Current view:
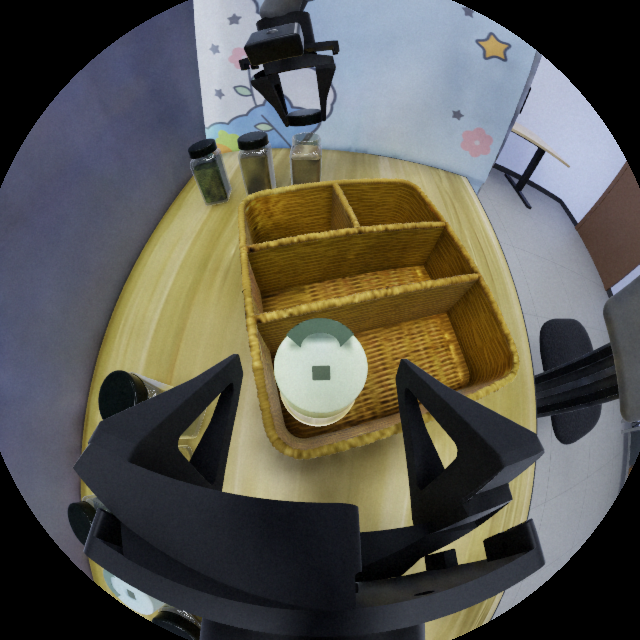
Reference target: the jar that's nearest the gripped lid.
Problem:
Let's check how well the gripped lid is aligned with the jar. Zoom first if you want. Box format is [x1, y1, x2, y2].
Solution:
[250, 70, 350, 170]
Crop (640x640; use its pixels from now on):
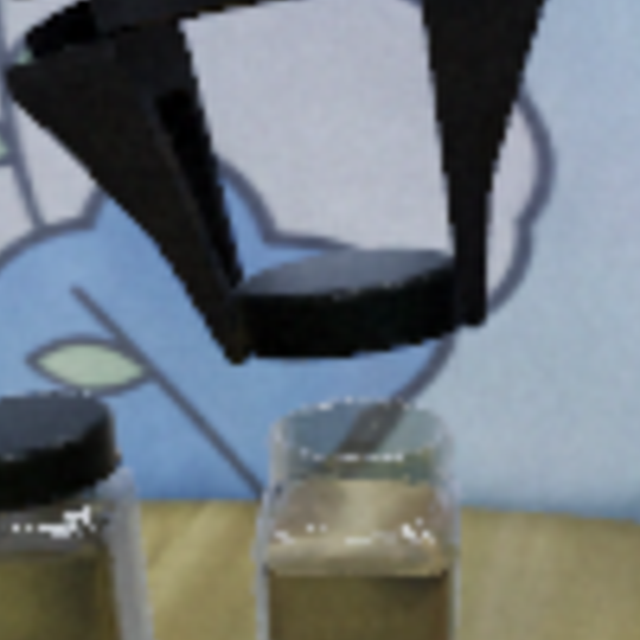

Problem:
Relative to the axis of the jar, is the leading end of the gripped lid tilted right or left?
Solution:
right

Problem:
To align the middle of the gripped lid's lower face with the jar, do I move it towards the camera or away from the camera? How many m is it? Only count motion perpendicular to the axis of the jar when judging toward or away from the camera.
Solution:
Hard to tell from this view: somewhere between 0.0020 m away and 0.0190 m away. A closer look or another angle would help.

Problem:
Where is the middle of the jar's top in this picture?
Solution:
(359, 426)

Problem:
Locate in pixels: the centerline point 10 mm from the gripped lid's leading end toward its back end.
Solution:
(346, 285)

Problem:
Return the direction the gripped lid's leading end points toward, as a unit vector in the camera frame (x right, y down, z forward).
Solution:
[0.10, 0.46, 0.88]

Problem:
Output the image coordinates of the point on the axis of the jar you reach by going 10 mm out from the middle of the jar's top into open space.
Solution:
(358, 384)

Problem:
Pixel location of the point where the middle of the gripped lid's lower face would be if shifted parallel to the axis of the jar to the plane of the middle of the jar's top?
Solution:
(355, 438)

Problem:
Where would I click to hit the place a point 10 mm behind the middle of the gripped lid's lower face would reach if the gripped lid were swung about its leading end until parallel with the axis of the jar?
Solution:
(353, 285)
